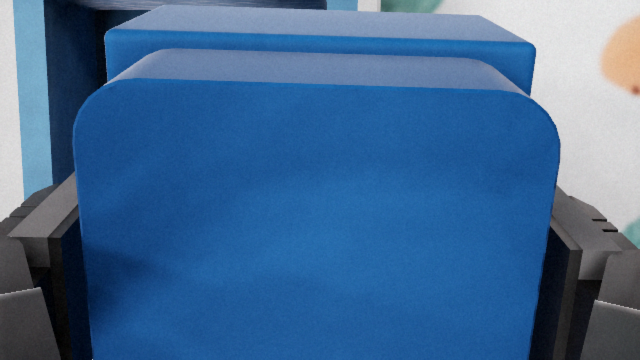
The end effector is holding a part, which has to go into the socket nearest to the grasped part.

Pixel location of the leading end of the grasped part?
(317, 162)
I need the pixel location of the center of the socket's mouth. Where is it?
(187, 137)
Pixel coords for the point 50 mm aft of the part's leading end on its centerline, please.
(313, 274)
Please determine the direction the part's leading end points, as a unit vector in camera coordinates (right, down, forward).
[0.01, -0.34, 0.94]
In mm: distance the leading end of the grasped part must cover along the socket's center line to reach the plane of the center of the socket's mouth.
Can't tell exactly from nearly end-on: about 1 to 19 mm. A side view would help.
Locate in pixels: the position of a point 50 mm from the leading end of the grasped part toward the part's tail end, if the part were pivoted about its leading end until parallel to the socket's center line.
(314, 208)
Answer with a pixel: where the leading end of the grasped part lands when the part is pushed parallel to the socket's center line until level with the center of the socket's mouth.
(317, 154)
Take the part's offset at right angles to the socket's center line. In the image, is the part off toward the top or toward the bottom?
Bottom
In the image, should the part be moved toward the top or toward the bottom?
Top
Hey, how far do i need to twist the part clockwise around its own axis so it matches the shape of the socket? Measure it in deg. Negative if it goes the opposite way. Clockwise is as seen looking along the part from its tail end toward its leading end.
-1
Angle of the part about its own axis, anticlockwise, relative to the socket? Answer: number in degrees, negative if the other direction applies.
-1
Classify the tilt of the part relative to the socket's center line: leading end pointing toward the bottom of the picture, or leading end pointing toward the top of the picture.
Up
